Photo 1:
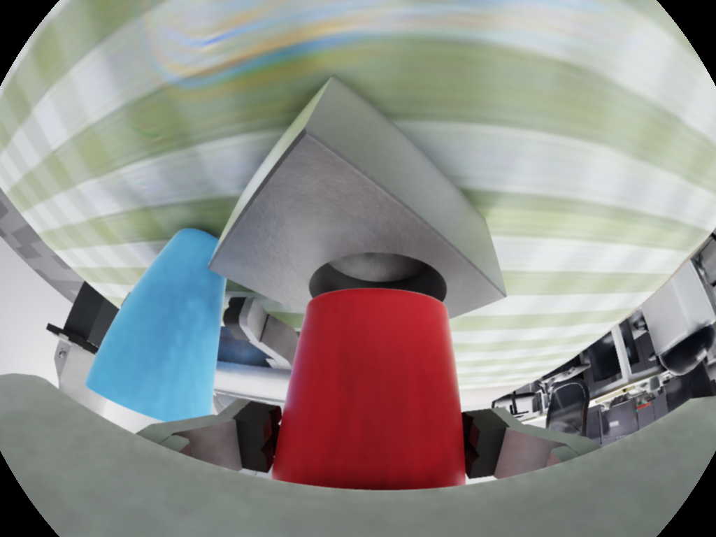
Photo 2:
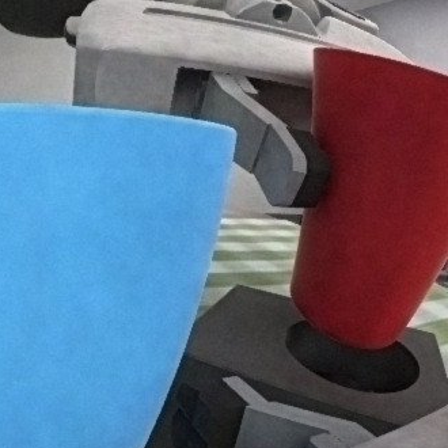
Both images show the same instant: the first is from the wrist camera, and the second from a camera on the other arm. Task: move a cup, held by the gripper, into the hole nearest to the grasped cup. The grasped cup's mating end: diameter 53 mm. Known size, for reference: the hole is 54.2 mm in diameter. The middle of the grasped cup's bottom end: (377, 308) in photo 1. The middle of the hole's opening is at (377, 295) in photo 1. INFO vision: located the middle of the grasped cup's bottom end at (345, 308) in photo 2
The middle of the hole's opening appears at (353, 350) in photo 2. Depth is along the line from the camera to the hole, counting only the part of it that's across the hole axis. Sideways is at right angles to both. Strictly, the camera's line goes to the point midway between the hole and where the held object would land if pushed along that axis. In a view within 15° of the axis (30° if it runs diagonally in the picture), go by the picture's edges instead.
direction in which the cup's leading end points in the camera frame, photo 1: [0.05, -0.92, 0.38]
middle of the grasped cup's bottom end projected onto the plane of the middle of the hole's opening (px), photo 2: (336, 337)
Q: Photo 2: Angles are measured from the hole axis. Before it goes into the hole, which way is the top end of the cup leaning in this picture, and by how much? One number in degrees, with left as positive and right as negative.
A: -9°
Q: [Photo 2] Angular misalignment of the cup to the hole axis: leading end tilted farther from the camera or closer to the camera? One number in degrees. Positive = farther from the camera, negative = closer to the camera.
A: +9
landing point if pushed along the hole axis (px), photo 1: (378, 281)
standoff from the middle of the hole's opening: 11.1 mm
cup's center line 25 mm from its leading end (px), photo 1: (374, 382)
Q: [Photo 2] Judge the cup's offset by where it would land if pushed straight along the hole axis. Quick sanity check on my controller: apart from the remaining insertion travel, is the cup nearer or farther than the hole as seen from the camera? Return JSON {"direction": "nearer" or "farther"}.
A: {"direction": "farther"}
